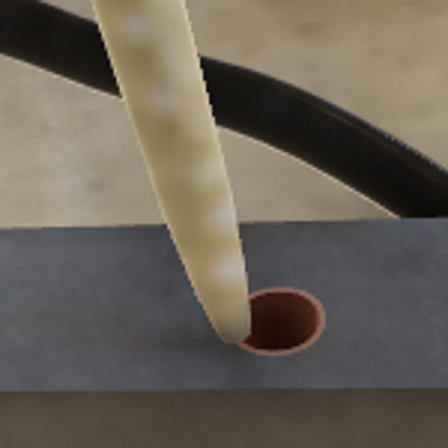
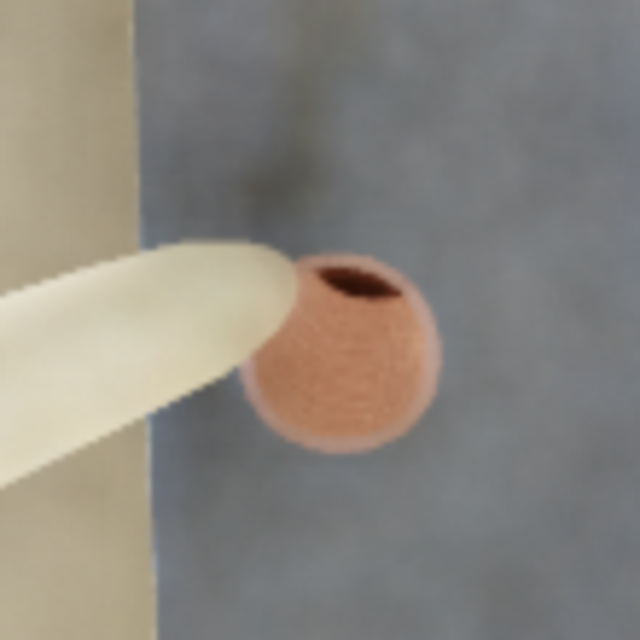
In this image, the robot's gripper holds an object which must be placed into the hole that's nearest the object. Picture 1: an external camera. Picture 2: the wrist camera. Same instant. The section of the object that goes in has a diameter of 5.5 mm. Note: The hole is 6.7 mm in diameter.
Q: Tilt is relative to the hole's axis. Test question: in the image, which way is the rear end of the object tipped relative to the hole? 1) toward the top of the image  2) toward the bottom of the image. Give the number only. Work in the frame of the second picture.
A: 1
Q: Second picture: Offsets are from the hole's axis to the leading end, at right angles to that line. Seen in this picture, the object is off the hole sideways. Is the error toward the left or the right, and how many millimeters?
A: Toward the left, 3 mm
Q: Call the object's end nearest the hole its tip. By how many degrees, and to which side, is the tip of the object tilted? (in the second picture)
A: 8° to the right
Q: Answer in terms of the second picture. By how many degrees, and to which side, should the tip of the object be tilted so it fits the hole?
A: 8° to the left
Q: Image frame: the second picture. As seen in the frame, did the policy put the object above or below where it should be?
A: Above
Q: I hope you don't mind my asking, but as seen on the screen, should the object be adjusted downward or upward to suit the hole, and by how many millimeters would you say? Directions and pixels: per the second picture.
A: Downward, 3 mm
